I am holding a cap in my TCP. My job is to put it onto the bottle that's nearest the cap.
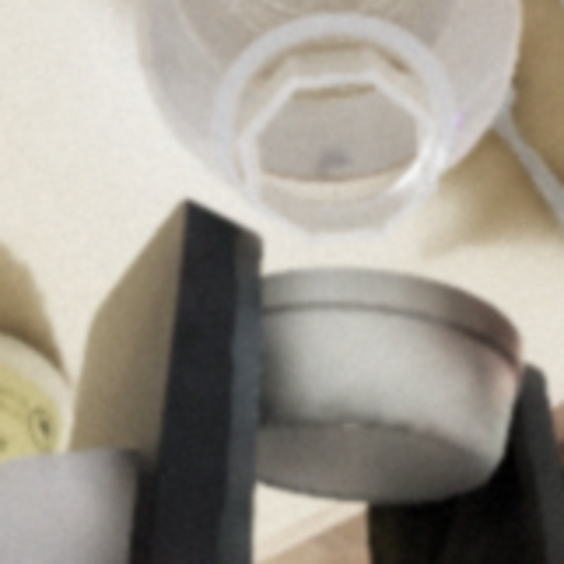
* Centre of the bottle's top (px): x=340, y=163
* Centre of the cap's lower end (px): x=359, y=349
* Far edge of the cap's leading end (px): x=377, y=409
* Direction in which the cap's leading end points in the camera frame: [0.11, -0.86, 0.49]
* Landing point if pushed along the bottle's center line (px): x=341, y=190
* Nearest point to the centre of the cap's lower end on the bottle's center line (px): x=359, y=317

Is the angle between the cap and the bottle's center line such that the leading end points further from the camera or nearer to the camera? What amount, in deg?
Nearer, 22 degrees

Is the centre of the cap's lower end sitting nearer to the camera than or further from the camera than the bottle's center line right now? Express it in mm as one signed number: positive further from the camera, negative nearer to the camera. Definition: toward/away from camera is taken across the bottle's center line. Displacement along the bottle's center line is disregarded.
+3.7

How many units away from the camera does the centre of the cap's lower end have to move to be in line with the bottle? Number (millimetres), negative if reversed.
-3.7
